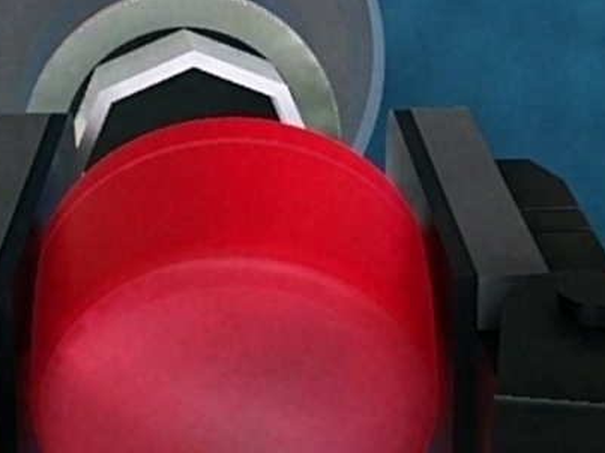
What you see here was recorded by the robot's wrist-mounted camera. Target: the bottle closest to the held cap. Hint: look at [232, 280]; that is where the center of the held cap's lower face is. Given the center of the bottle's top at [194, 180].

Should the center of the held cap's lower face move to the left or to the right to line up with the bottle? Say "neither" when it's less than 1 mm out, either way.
neither
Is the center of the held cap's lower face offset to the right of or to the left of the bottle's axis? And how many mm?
right, 0.4 mm
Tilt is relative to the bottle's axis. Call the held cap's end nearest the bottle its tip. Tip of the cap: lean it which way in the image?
Left
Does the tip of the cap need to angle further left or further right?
Further left
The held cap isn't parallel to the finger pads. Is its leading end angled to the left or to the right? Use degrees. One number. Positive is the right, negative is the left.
-0.1
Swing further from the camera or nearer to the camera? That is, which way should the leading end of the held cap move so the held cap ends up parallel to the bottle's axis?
further
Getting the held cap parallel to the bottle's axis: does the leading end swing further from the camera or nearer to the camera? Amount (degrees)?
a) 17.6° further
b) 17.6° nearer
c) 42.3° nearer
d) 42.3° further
a
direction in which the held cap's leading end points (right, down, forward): [-0.01, -0.42, 0.91]
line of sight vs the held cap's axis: 37.8°
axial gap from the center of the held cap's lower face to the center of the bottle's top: 30.5 mm
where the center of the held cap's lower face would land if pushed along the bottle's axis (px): [199, 181]
